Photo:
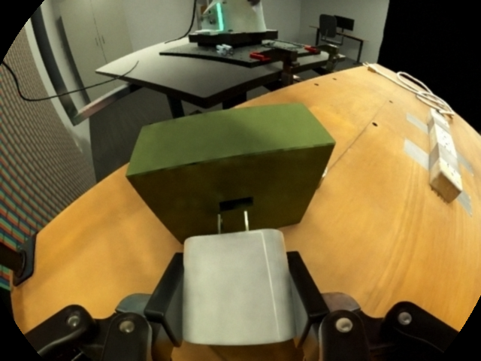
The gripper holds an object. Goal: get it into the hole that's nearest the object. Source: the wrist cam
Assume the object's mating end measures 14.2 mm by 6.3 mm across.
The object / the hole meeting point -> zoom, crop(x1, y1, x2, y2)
crop(160, 160, 340, 340)
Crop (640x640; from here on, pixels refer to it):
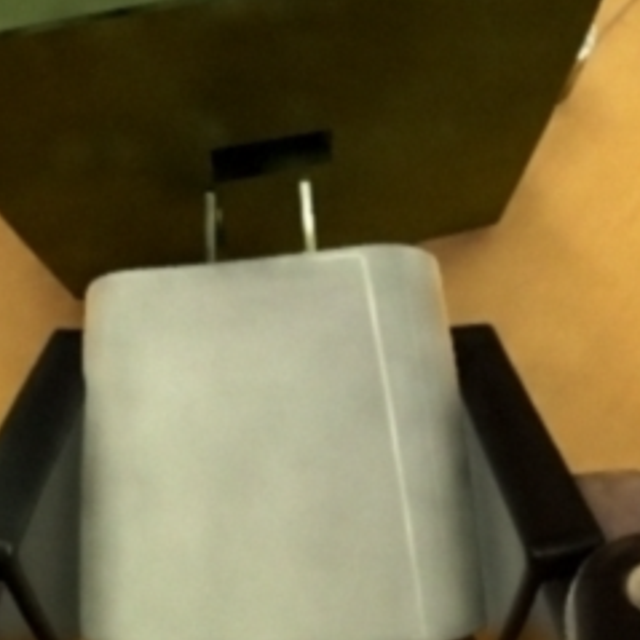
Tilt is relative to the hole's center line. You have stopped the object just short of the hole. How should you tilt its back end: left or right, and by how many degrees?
Right, 7°
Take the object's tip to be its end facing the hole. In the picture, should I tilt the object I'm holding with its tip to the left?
Yes
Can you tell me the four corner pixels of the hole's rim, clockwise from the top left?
(205, 150), (332, 128), (331, 162), (214, 183)
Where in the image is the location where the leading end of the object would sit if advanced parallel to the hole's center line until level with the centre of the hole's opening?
(258, 176)
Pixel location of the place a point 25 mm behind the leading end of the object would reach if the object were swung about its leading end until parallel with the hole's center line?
(293, 363)
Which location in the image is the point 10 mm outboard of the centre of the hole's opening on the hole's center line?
(284, 224)
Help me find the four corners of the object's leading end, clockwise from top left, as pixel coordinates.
(204, 182), (309, 168), (314, 189), (215, 202)
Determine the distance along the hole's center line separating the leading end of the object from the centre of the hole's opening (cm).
0.2
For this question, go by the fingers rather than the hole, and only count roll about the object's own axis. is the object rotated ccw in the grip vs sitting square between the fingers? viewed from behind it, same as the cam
yes
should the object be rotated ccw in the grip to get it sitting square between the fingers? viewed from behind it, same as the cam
no
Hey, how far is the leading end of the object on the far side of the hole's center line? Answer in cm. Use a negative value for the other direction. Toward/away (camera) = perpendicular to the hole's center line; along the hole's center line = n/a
+0.4
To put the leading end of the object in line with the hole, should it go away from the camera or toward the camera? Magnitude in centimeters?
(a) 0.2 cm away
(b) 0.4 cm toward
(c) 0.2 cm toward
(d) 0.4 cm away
b
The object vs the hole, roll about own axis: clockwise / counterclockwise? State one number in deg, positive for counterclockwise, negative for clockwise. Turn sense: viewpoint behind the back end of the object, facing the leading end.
+6
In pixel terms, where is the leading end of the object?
(260, 186)
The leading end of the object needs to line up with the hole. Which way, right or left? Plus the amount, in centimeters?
0.2 cm right
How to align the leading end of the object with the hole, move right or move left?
right
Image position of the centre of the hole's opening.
(270, 157)
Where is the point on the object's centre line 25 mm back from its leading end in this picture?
(269, 366)
